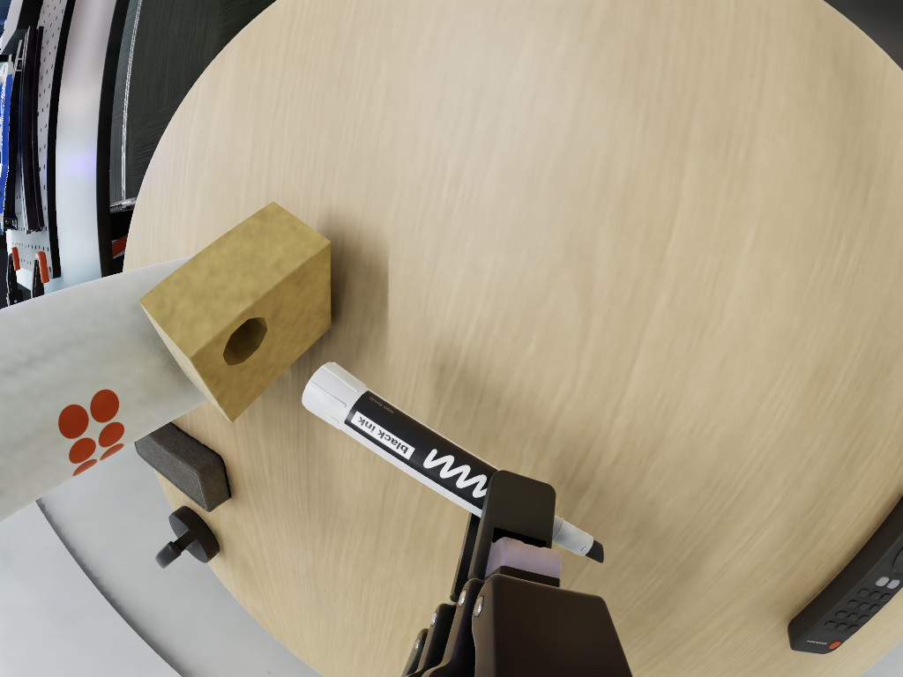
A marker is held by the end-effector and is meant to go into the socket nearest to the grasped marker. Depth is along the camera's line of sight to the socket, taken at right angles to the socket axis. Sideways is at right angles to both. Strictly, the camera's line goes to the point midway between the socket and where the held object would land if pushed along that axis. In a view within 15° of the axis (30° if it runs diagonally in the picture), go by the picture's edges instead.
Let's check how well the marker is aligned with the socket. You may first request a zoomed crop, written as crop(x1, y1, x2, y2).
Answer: crop(120, 220, 470, 570)
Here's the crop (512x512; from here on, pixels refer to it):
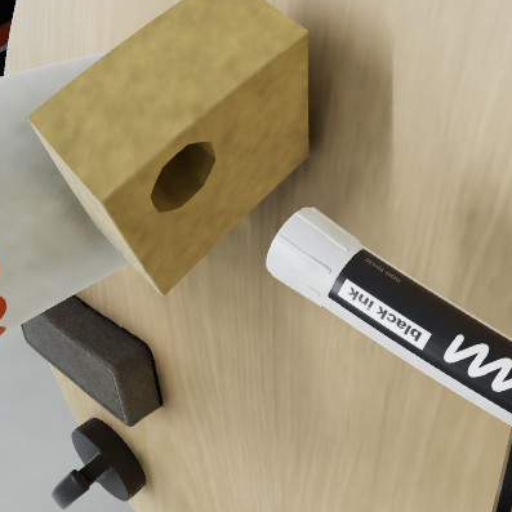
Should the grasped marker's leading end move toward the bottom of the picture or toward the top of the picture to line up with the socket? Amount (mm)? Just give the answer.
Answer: 6.1 mm down
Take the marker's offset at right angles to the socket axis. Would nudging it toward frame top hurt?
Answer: Yes
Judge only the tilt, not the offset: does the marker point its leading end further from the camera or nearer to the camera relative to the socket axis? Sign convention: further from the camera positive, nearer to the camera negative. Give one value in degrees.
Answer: +3
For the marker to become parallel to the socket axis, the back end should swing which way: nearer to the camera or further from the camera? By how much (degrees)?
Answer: 3° further
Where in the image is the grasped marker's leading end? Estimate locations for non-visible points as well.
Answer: [290, 239]
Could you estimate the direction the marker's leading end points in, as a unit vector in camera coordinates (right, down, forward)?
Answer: [-0.85, -0.50, 0.16]
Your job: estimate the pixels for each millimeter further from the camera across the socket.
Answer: 1.8
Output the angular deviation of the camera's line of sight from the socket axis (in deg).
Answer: 60
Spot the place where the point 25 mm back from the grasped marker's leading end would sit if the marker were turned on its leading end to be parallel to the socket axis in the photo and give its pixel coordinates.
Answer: [368, 302]
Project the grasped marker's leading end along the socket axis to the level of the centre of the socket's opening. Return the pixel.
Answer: [195, 156]
